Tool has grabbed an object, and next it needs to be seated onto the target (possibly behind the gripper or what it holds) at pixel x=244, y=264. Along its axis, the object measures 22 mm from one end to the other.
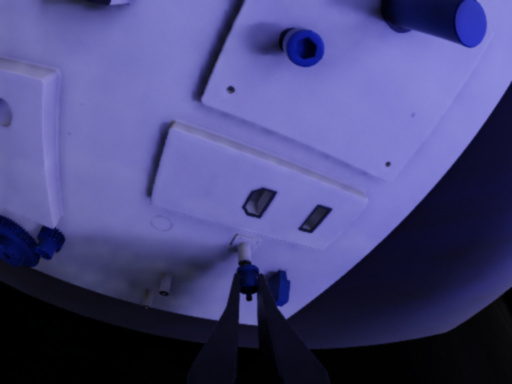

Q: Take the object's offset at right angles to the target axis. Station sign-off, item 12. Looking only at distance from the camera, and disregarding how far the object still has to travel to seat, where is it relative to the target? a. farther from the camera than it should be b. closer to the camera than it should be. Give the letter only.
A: a
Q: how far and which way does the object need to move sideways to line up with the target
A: 1.7 mm left
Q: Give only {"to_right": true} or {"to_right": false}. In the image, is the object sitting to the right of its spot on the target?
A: {"to_right": true}
